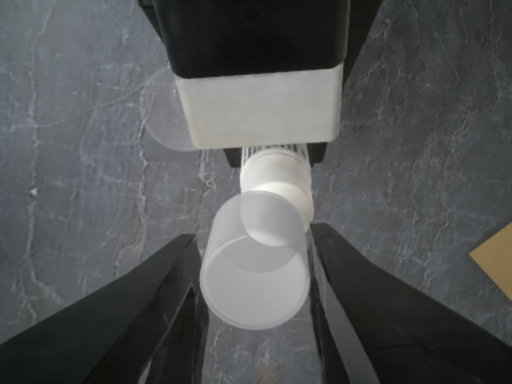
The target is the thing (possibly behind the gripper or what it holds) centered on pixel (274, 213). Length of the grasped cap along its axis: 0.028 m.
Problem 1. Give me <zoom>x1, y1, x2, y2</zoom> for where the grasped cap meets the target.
<zoom>190, 140, 350, 300</zoom>
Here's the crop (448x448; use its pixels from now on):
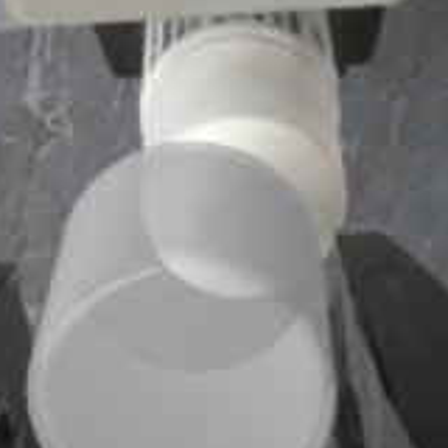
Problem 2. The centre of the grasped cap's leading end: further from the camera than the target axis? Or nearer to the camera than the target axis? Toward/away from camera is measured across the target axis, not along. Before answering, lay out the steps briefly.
Leading end at (191, 262), target at (237, 205)
Gap along the axis ≈ 18.0 mm
Pushed straight on, it lands at (196, 193)
Its miss has a component of 9.9 px nearer to the camera
Scale that way ≈ 8.45 px/mm
Offset = 9.9 / 8.45 = 1.2 mm
Answer: Nearer
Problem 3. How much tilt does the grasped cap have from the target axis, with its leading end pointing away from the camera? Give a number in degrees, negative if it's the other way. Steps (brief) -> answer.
If it were straight, the grasped cap would be seen about 25° from end-on
It's seen about 24° from end-on
Its back end leans 25 - 24 = 1° nearer to the camera, so its leading end points further from the camera
Answer: 1
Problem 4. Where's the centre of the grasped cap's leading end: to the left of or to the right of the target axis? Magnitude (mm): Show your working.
Leading end at (191, 262), target at (237, 205)
Gap along the axis ≈ 18.0 mm
Pushed straight on, it lands at (196, 193)
Its miss has a component of 41.2 px to the left
Scale that way ≈ 9.13 px/mm
Offset = 41.2 / 9.13 = 4.5 mm
Answer: 4.5 mm left
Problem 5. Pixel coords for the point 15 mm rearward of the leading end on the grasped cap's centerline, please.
(185, 332)
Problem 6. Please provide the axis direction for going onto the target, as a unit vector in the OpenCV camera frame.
[0.04, -0.35, 0.94]
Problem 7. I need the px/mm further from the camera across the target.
8.4
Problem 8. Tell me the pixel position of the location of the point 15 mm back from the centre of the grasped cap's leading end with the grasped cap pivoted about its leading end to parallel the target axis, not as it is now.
(185, 333)
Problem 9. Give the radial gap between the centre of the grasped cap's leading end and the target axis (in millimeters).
4.7
